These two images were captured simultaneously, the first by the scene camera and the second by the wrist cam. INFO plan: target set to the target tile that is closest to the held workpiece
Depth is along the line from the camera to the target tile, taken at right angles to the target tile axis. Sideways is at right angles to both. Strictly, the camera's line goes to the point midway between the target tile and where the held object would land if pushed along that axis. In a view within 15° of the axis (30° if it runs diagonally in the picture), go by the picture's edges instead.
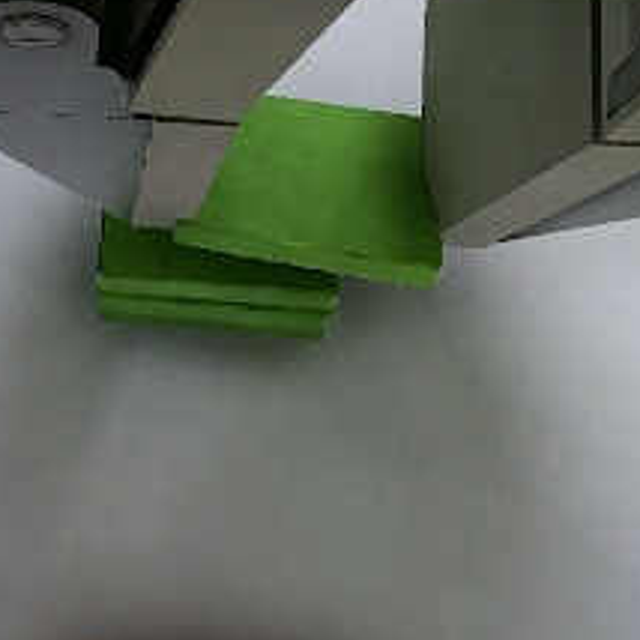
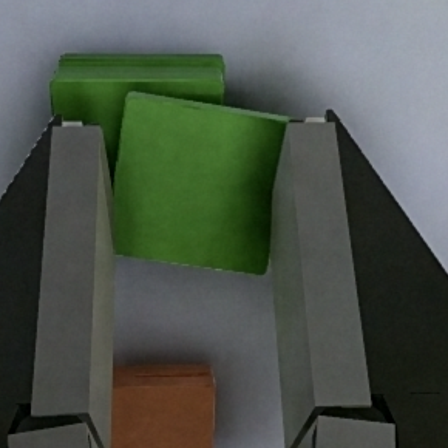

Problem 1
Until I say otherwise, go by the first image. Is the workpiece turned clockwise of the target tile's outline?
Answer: Yes.
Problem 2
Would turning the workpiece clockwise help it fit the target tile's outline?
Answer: No.
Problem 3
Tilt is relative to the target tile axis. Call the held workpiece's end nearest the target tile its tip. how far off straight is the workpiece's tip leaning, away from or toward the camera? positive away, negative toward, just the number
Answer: -6.2°
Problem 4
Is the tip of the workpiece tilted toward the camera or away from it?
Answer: toward
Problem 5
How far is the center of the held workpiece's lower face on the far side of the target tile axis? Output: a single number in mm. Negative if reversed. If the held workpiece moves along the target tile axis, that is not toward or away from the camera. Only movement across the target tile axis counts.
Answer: 0
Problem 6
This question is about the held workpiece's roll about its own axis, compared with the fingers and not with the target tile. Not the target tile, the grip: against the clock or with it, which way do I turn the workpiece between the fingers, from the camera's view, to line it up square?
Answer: against
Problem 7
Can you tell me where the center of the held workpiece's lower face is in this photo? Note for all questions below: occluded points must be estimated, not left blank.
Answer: x=309, y=189
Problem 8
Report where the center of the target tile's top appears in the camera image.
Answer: x=216, y=198
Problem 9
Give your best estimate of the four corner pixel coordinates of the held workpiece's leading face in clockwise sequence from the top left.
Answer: x=208, y=106, x=434, y=139, x=435, y=292, x=171, y=244
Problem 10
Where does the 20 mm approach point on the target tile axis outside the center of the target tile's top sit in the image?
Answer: x=245, y=60
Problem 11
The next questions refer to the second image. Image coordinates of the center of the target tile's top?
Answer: x=138, y=157
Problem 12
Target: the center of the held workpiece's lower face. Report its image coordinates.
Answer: x=199, y=183
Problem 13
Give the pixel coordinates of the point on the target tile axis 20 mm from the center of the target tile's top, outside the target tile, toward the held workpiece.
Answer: x=134, y=227
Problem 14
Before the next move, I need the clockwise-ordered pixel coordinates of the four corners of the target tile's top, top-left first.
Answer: x=47, y=79, x=224, y=79, x=219, y=226, x=61, y=227
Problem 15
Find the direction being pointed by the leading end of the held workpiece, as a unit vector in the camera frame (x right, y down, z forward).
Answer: [-0.04, -0.43, 0.90]
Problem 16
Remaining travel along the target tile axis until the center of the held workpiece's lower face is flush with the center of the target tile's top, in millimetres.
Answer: 5 mm
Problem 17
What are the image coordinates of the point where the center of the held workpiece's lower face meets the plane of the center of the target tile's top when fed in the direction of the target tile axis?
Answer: x=198, y=169
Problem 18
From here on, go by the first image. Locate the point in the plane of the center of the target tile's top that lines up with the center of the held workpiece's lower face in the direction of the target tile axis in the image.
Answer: x=300, y=218
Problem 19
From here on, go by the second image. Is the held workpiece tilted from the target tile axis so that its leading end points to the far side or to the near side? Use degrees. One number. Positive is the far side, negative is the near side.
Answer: 6.4
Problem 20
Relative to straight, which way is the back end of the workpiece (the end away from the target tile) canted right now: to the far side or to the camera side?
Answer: Camera side
